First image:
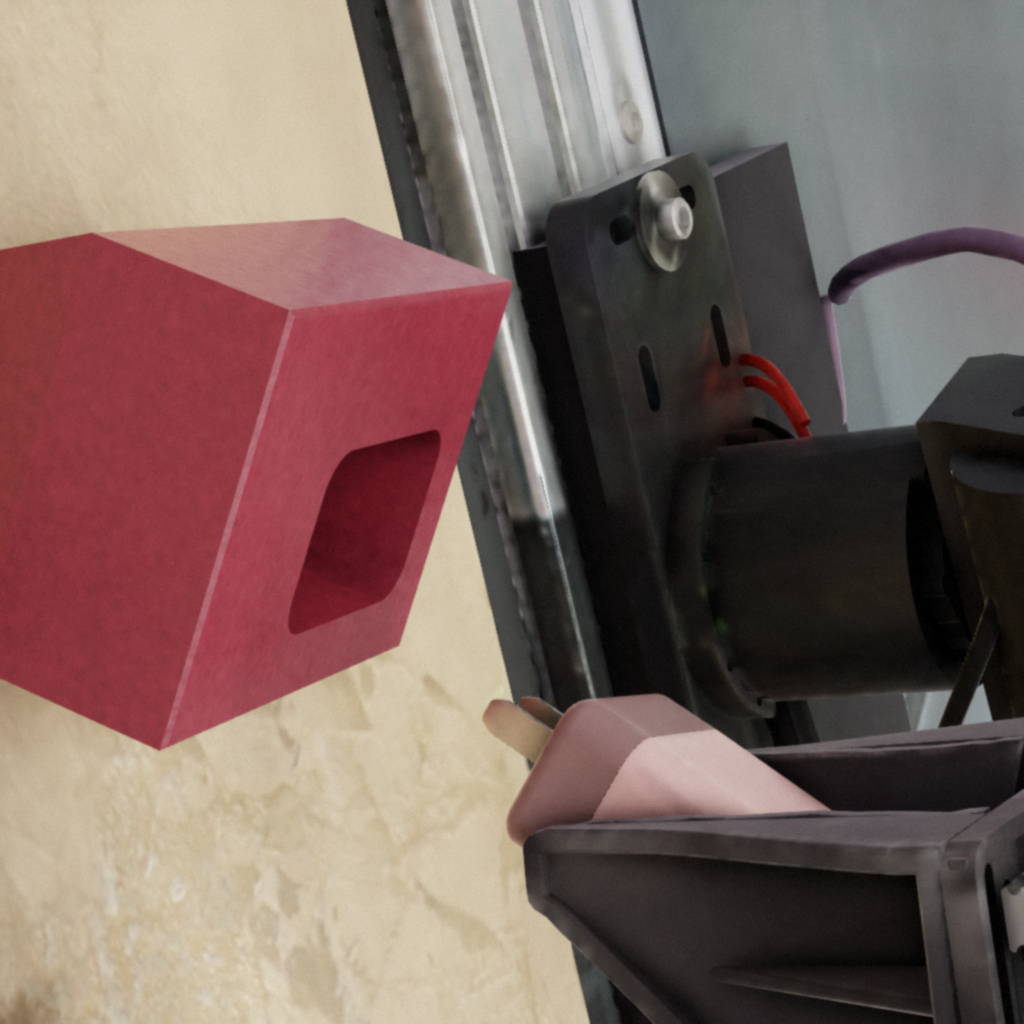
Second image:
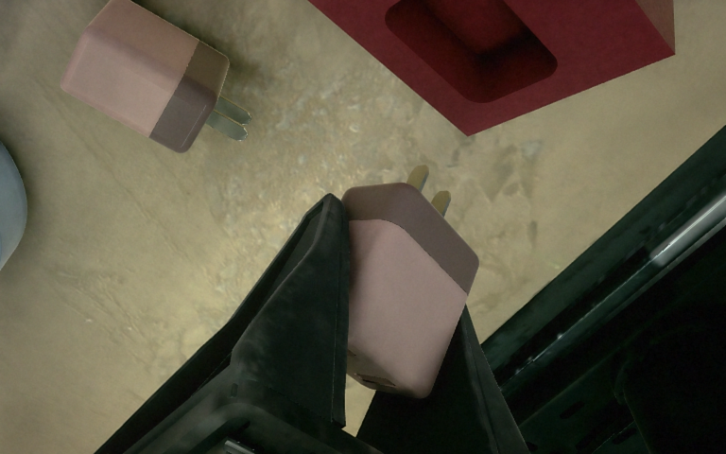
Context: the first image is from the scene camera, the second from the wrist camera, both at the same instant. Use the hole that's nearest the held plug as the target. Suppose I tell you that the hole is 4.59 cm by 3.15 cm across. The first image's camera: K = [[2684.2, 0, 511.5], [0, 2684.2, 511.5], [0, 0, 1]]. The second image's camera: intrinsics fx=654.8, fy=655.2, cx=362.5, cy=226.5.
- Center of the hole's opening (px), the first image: (367, 529)
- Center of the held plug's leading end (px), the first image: (503, 706)
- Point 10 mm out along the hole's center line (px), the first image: (421, 551)
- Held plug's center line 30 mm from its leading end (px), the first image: (644, 803)
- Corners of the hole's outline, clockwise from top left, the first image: (336, 454), (448, 425), (395, 595), (279, 641)
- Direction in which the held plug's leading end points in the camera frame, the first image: [-0.78, -0.51, 0.37]
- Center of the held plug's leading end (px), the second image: (434, 179)
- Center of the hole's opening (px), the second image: (471, 43)
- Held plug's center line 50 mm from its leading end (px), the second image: (372, 326)
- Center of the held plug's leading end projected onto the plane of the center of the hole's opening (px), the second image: (445, 112)
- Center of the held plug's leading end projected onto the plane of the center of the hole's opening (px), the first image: (370, 650)
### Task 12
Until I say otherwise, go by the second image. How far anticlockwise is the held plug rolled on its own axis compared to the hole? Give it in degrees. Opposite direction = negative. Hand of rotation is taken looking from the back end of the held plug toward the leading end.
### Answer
-6.8
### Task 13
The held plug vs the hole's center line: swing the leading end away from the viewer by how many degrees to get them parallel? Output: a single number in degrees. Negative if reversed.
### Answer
0.8
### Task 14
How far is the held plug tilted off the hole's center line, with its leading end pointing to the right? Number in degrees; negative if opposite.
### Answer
11.3
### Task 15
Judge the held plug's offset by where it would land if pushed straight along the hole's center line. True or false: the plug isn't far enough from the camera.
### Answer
False
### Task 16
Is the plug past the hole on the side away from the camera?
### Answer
Yes
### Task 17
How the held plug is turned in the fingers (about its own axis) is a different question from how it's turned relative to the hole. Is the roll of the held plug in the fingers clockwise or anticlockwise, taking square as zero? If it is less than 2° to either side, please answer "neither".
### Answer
Clockwise
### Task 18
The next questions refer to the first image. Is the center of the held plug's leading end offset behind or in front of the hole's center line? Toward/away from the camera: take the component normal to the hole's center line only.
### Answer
Behind
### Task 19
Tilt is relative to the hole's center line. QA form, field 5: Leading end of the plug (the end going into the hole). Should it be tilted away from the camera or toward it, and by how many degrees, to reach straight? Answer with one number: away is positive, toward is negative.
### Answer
-4.5°
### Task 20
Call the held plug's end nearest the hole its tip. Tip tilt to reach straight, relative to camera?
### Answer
4.5° toward the camera.
